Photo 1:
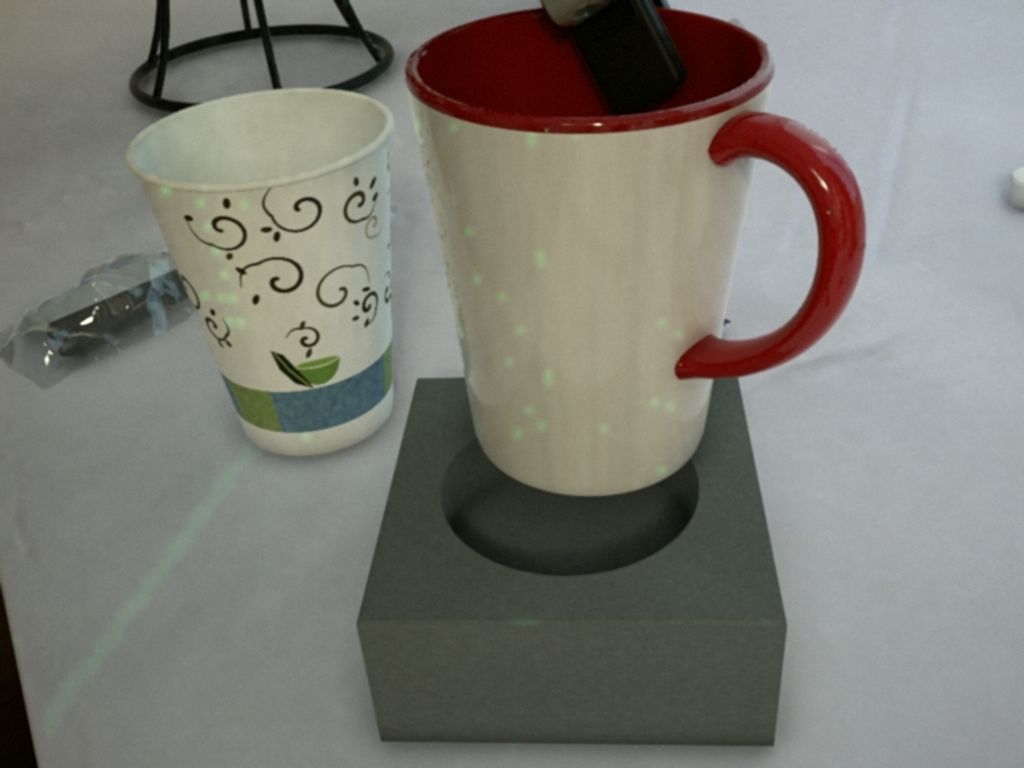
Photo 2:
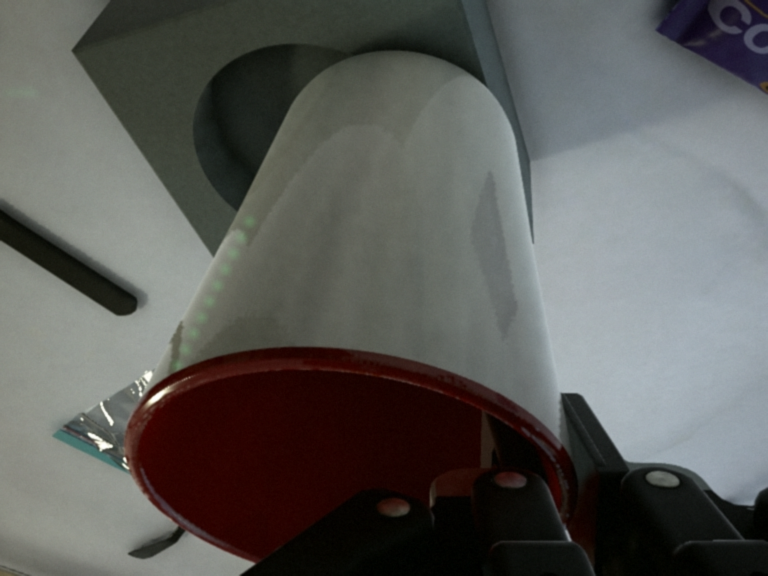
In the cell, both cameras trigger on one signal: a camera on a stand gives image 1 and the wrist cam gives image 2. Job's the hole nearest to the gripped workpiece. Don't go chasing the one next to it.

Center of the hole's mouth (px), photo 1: [568, 484]
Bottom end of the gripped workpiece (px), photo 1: [588, 424]
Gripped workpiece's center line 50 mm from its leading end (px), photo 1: [587, 274]
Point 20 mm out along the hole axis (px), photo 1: [565, 425]
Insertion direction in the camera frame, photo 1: [0.07, 0.83, 0.56]
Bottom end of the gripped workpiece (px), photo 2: [398, 152]
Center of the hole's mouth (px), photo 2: [311, 154]
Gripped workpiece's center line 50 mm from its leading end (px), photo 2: [380, 277]
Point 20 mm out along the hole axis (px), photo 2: [299, 197]
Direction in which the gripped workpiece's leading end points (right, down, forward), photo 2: [0.10, -0.73, 0.68]
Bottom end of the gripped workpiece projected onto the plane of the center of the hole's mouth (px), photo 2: [399, 149]
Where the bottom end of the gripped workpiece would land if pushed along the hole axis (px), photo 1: [588, 428]
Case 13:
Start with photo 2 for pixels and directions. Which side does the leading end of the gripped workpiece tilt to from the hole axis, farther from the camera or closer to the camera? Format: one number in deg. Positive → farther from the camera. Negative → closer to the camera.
-1.4
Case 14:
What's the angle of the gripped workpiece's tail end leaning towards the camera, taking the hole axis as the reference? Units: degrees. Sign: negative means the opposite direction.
-1.4
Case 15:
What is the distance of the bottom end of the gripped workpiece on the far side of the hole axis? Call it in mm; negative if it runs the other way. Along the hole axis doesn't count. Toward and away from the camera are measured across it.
-9.0
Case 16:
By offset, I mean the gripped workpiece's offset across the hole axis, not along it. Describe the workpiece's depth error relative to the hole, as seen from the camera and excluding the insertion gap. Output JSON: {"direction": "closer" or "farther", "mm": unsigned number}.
{"direction": "closer", "mm": 9.0}
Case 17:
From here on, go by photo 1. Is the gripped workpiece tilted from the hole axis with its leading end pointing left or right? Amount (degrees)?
Left, 1.3 degrees
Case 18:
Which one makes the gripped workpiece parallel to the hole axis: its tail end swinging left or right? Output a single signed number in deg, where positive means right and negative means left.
-1.3
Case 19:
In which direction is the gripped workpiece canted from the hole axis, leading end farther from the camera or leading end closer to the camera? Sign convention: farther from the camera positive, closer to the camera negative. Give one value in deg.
0.6
